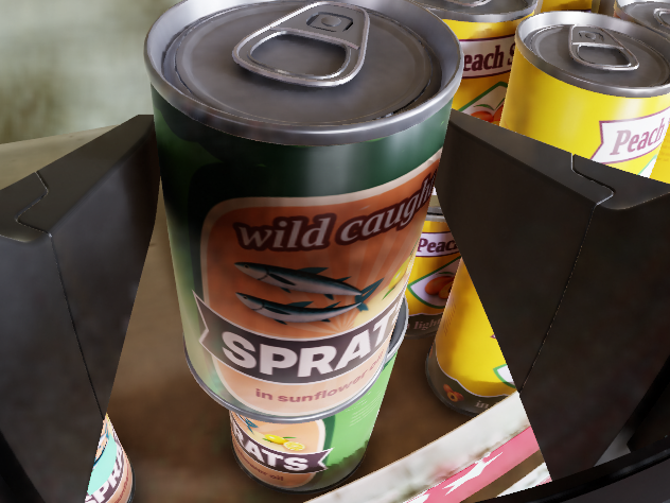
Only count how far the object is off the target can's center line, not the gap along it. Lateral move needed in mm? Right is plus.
6.8 mm

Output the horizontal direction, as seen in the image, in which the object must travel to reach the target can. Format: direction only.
right

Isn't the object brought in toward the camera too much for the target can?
Yes

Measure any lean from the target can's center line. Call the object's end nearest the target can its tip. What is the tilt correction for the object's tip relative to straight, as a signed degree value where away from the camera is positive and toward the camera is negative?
-3°
